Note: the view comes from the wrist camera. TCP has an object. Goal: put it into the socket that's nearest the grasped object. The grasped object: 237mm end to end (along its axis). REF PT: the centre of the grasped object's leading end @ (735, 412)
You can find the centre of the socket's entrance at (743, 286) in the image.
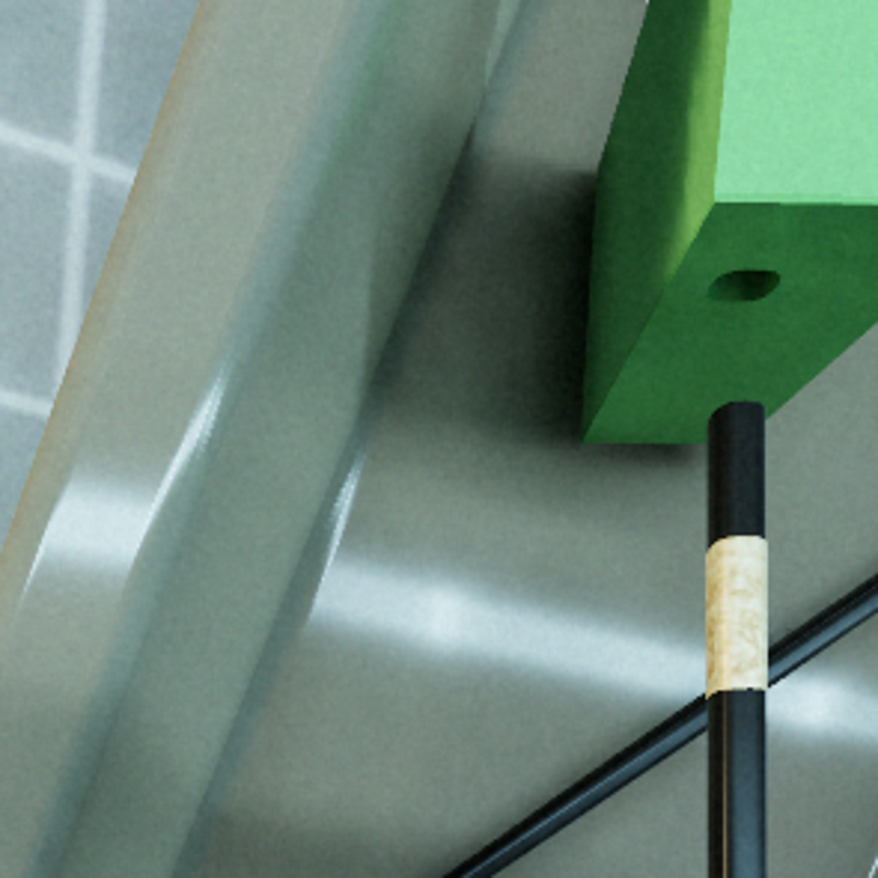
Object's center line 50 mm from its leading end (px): (736, 771)
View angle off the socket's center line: 68 deg
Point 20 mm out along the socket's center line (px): (726, 455)
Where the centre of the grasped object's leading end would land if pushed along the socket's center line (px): (746, 302)
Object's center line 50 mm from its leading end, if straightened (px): (698, 775)
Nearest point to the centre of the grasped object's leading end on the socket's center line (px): (731, 401)
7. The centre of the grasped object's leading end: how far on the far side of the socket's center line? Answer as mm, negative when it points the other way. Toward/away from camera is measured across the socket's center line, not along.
4.8
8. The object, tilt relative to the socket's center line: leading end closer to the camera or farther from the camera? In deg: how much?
Farther, 13 deg
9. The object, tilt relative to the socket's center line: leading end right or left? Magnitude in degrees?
Left, 6 deg
